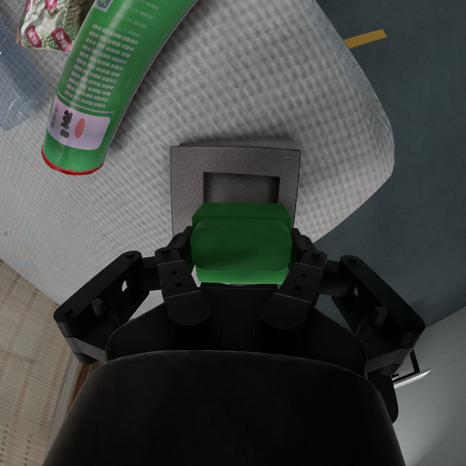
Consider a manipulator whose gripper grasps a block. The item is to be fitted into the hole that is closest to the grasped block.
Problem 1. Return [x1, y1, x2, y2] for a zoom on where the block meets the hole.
[150, 150, 340, 340]
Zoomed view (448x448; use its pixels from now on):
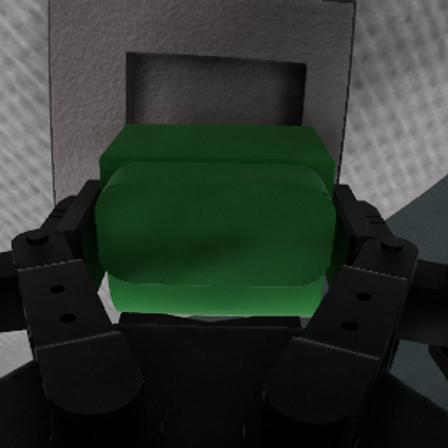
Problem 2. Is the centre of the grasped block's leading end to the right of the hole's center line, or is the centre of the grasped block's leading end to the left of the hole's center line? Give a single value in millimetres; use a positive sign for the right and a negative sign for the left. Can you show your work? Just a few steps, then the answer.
Leading end at x=218, y=209, hole at x=209, y=142
Gap along the axis ≈ 11.7 mm
Pushed straight in, it lands at x=225, y=197
Its miss has a component of 16.2 px to the right
Scale that way ≈ 2.8 px/mm
Offset = 16.2 / 2.8 = 5.8 mm
Final answer: 5.8
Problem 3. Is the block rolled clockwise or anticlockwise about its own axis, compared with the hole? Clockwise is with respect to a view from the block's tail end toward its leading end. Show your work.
Across its leading end, its midline runs from x=129, y=207 to x=308, y=210
Matched to the hole, that would run from x=129, y=204 to x=307, y=213
So it's rolled about 2° anticlockwise
Final answer: Anticlockwise
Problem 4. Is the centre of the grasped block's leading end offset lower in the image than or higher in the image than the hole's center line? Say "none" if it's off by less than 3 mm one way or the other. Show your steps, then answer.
Leading end at x=218, y=209, hole at x=209, y=142
Gap along the axis ≈ 11.7 mm
Pushed straight in, it lands at x=225, y=197
Its miss has a component of 54.2 px toward the bottom of the picture
Scale that way ≈ 2.73 px/mm
Offset = 54.2 / 2.73 = 19.9 mm
Final answer: Lower
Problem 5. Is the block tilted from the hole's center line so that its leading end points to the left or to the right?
Left
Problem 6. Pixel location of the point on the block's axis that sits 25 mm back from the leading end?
x=216, y=241
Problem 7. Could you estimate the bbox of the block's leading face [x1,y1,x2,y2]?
[125, 123, 313, 285]
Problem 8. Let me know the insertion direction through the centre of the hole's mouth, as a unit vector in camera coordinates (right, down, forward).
[0.24, -0.33, 0.91]
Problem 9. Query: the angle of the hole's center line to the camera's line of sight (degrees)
19
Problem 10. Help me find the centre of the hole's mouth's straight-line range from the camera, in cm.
18.9 cm
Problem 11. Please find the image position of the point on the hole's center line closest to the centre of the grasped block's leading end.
x=202, y=150
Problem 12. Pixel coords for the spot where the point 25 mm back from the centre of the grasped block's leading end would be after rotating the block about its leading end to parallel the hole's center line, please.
x=201, y=239
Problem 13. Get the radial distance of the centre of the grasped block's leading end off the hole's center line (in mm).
20.7
